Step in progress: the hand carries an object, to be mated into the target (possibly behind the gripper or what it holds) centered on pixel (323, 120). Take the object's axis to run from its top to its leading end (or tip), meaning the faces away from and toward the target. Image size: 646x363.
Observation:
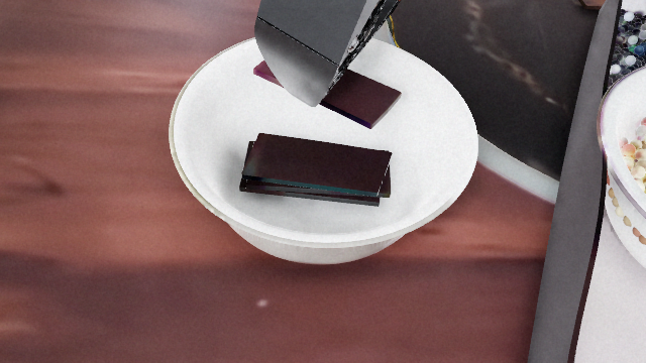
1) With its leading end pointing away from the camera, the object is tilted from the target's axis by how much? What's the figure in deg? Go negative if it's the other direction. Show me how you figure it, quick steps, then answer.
If it were straight, the object would be seen about 50° from end-on
It's seen about 50° from end-on
Its top leans 50 - 50 = 0°
Final answer: 0

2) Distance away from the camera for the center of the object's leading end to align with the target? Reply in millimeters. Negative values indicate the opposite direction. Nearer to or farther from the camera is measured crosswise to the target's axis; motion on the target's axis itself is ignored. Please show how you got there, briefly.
Leading end at (326, 85), target at (323, 120)
Gap along the axis ≈ 3.3 mm
Pushed straight in, it lands at (325, 91)
Its miss has a component of 28.7 px further from the camera
Scale that way ≈ 1.82 px/mm
Offset = 28.7 / 1.82 = 15.8 mm
Final answer: -15.8

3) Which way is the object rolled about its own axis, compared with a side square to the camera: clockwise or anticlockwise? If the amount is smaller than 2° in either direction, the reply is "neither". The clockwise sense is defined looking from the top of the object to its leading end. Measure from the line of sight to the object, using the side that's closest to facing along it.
Clockwise
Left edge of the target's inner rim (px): (183, 107)
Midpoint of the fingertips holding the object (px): (318, 80)
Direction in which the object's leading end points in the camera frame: [-0.07, 0.65, 0.76]
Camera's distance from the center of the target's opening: 22.0 cm
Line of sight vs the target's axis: 47°
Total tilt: 0°
